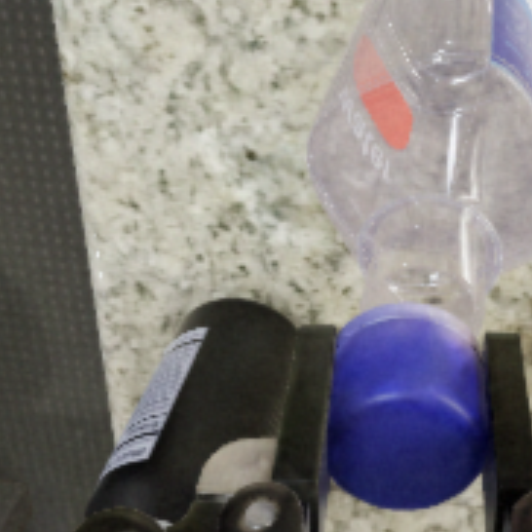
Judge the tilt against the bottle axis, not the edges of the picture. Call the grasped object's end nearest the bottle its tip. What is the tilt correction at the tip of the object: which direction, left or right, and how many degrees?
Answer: Right, 5°

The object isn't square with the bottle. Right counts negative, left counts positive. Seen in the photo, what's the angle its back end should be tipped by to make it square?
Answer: 5°

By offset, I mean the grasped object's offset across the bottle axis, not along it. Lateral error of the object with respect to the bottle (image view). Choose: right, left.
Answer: Left

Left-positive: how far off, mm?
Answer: 1.8 mm

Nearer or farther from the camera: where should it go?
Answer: nearer

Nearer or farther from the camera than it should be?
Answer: farther

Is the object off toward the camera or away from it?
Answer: away
